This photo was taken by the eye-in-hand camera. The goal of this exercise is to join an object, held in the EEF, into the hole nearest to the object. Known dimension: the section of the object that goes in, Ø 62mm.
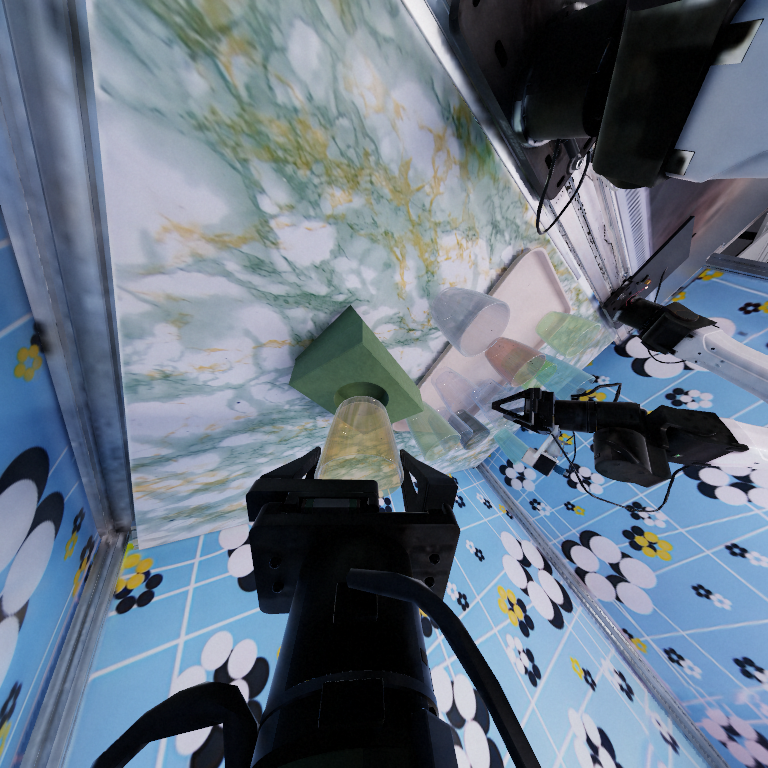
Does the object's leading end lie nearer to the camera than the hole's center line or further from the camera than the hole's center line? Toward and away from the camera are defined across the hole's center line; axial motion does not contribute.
nearer
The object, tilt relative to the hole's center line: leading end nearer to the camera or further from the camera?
further
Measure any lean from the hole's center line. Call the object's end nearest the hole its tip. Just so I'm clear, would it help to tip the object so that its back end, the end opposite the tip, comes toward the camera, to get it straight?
No
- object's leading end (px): (361, 413)
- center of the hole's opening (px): (361, 400)
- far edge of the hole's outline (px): (361, 416)
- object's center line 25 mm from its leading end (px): (361, 431)
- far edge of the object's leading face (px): (361, 430)
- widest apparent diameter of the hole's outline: 55 px
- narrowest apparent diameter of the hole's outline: 34 px
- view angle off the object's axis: 44.6°
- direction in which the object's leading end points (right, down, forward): [-0.07, -0.60, 0.80]
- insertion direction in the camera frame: [-0.06, -0.74, 0.67]
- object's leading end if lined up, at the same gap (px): (361, 417)
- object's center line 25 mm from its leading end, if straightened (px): (361, 433)
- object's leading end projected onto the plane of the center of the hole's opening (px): (361, 397)
